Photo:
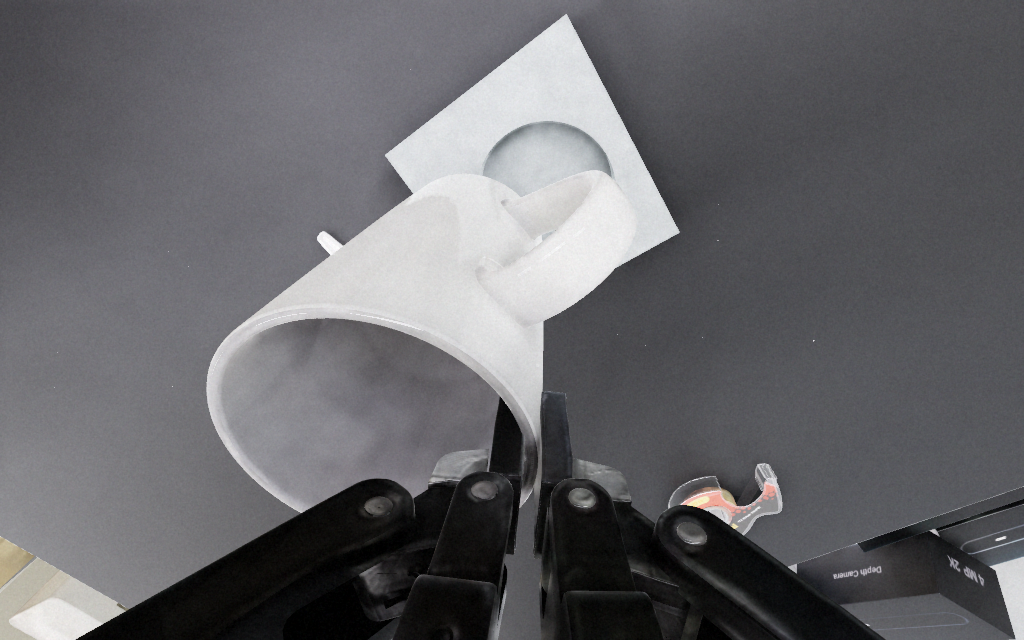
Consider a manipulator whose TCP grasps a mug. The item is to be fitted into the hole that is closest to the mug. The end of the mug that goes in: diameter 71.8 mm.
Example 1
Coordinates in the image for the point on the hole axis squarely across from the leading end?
(544, 212)
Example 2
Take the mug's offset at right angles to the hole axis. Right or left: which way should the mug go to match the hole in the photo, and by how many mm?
Right, 28.7 mm
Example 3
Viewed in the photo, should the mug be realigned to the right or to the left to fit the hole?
Right
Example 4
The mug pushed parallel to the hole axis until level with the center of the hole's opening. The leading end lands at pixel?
(481, 224)
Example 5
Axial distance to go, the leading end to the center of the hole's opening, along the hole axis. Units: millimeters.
Hard to tell when looking along the axis: probably 14 to 41 mm. A side view would settle it.
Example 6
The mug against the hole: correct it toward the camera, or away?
toward the camera
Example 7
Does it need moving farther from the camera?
No.
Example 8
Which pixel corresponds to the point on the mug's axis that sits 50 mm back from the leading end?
(446, 295)
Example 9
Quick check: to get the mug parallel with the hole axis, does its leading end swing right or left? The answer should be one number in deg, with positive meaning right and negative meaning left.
-1.4
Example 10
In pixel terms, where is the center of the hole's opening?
(545, 196)
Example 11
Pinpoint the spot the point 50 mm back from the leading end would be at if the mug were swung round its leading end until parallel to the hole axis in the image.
(452, 285)
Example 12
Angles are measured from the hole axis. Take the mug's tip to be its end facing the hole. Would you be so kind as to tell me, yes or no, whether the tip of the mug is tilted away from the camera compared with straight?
No
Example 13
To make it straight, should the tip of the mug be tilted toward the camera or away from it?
The tip should be tilted 5.7° away from the camera.
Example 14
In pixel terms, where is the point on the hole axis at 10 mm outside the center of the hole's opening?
(545, 200)
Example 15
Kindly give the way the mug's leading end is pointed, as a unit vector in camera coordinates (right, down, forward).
[0.13, -0.54, 0.83]
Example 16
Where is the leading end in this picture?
(472, 244)
